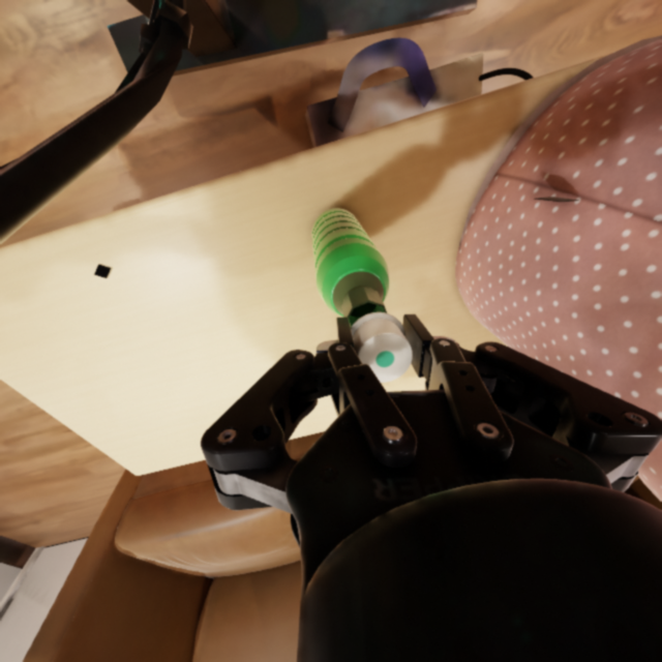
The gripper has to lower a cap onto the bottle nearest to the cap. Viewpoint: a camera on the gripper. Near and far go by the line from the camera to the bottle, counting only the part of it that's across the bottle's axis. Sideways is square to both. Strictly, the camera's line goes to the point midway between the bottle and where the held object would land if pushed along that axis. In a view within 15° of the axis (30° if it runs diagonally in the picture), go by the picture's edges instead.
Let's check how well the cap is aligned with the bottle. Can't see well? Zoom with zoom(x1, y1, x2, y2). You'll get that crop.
zoom(310, 260, 440, 390)
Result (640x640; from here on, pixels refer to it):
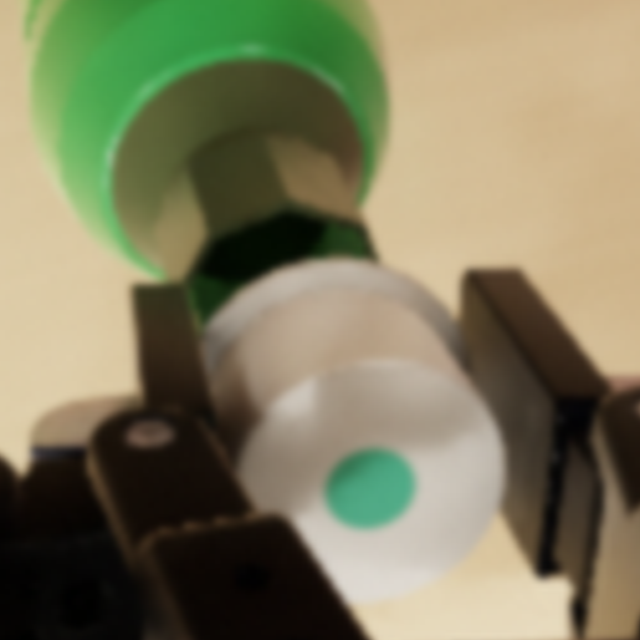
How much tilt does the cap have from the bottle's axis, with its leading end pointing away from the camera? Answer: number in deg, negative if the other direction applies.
11
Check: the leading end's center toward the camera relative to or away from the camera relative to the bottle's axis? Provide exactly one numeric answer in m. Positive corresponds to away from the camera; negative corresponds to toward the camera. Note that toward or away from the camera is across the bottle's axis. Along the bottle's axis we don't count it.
0.0024
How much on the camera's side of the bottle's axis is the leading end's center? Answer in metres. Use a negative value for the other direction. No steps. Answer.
-0.0024
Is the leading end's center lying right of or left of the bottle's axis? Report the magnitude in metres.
right, 0.0008 m
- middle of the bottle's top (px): [280, 297]
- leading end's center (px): [324, 393]
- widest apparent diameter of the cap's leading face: 295 px
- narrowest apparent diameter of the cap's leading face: 257 px
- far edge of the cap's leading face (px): [369, 509]
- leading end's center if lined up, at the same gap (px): [312, 381]
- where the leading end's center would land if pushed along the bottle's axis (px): [291, 309]
